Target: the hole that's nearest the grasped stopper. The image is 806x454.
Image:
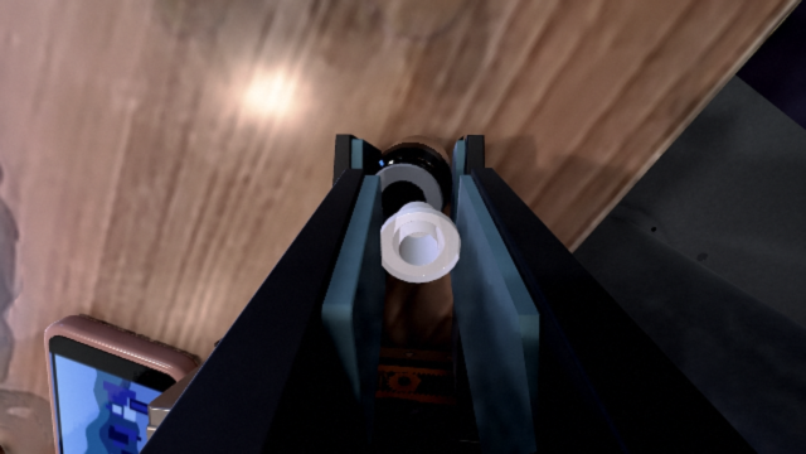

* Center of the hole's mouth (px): (403, 204)
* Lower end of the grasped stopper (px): (417, 220)
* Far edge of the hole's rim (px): (397, 224)
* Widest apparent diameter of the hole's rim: 46 px
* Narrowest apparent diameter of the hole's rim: 42 px
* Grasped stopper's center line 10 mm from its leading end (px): (418, 243)
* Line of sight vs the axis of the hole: 17.5 degrees
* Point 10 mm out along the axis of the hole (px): (397, 217)
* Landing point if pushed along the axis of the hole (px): (418, 216)
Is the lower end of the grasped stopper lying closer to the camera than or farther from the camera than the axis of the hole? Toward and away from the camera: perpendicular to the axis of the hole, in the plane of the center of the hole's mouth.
Farther
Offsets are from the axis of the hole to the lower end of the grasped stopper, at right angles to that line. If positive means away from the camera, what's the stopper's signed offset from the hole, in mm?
+2 mm
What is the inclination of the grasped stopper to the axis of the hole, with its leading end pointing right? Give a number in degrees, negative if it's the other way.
-8.1
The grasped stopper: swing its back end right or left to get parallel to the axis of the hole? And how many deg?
8.1 degrees left
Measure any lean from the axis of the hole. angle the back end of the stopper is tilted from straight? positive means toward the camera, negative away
-7.4°
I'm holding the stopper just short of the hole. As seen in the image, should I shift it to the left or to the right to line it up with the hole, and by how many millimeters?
To the left, 4 mm
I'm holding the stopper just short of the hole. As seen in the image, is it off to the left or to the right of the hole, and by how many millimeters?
To the right, 4 mm
